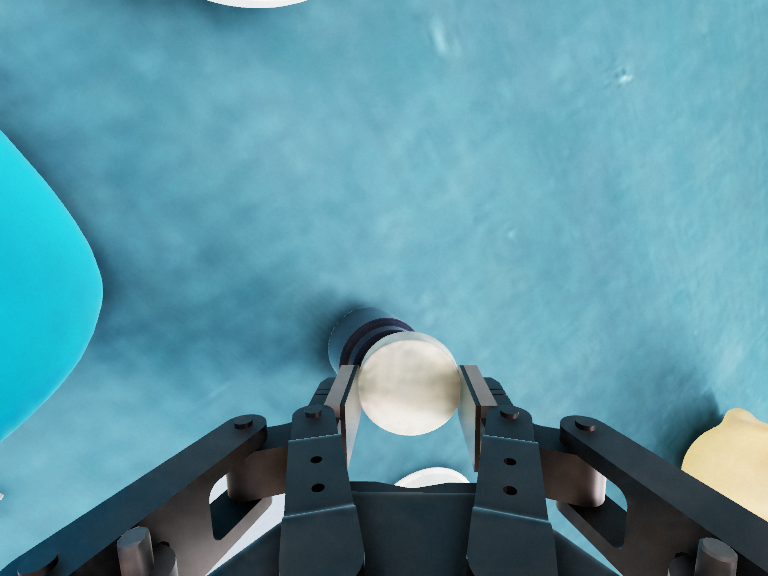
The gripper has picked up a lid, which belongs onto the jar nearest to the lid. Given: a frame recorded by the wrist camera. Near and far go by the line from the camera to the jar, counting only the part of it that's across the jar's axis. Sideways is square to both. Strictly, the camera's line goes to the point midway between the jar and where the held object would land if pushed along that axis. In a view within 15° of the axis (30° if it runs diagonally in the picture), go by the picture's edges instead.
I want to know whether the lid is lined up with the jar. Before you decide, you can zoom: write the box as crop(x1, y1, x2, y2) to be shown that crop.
crop(330, 280, 480, 430)
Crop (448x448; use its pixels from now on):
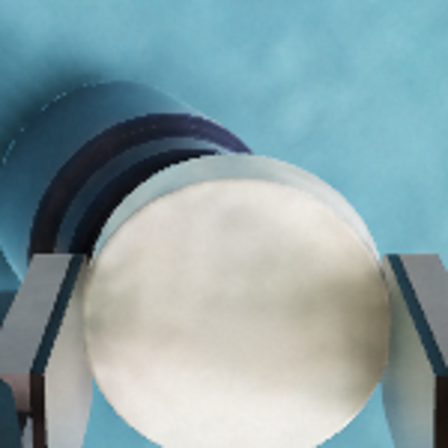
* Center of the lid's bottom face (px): (234, 291)
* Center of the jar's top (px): (185, 269)
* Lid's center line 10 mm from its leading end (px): (235, 326)
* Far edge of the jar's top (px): (258, 337)
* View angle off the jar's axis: 32°
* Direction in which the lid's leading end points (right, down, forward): [0.05, -0.23, 0.97]
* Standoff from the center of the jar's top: 9.8 mm
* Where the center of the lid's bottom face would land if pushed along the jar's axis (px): (206, 264)
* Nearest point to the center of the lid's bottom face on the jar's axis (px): (213, 296)
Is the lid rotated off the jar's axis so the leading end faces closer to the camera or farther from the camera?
Farther
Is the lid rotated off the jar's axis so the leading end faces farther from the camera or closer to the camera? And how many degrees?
Farther, 16°
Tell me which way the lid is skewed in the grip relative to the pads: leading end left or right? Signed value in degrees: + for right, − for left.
0
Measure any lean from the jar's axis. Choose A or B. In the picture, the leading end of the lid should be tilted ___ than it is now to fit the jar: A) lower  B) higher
A
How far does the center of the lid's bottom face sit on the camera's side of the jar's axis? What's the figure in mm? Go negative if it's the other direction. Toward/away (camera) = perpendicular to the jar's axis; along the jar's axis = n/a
-2.0
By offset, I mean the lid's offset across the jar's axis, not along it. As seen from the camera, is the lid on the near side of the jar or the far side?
far
